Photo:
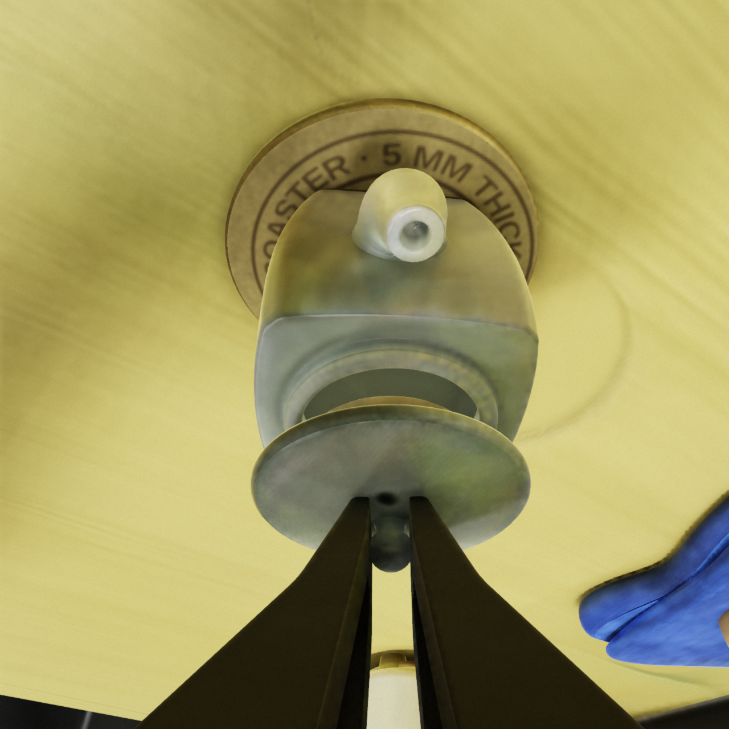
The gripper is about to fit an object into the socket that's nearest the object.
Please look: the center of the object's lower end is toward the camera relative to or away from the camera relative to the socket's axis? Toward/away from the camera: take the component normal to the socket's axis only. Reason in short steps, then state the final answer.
Leading end at (388, 449), socket at (391, 433)
Gap along the axis ≈ 6.7 mm
Pushed straight in, it lands at (388, 424)
Its miss has a component of 9.1 px toward the camera
Scale that way ≈ 2.82 px/mm
Offset = 9.1 / 2.82 = 3.2 mm
So: toward

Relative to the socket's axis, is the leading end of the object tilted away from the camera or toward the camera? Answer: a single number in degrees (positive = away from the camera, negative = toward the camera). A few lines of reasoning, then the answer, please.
Leading end at (388, 449)
20 mm back along its center line: (390, 535)
If it were straight, that would be at (391, 534)
The difference has a component of 1.8 px away from the camera
At about 2.65 px/mm, that's 1.8 / 2.65 = 0.7 mm
Its tail end leans asin(0.7 / 20) = 2° that way, so its leading end points toward the camera
So: -2

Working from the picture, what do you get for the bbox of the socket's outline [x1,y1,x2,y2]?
[300, 371, 482, 484]

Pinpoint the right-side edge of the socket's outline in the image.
(483, 431)

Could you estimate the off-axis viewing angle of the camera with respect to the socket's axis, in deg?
52°

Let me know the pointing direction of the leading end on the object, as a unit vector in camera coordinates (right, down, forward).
[0.01, -0.73, 0.68]
